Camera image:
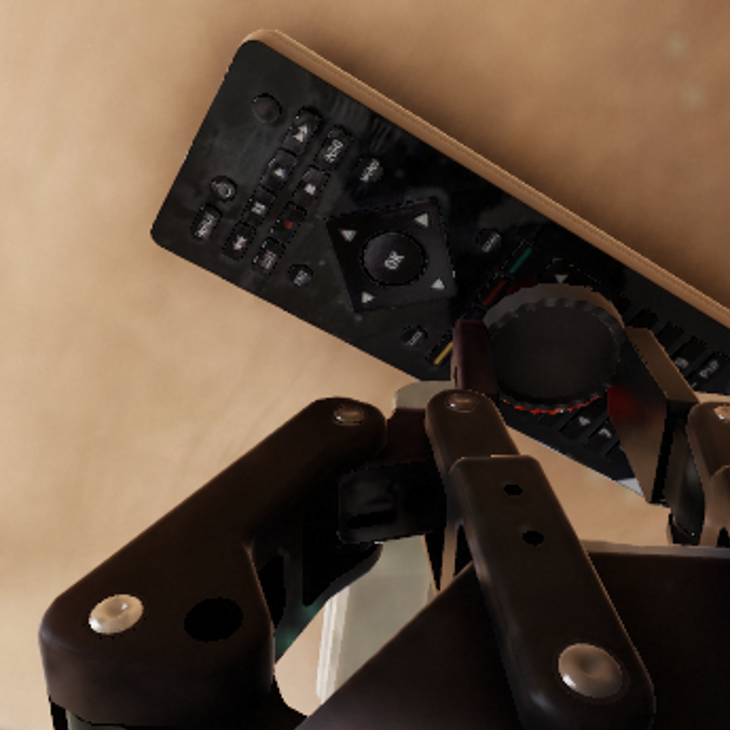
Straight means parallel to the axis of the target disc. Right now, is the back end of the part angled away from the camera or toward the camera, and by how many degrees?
Away from the camera, 5 degrees
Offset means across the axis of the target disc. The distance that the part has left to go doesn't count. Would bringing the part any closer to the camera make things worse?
Yes
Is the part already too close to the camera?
Yes
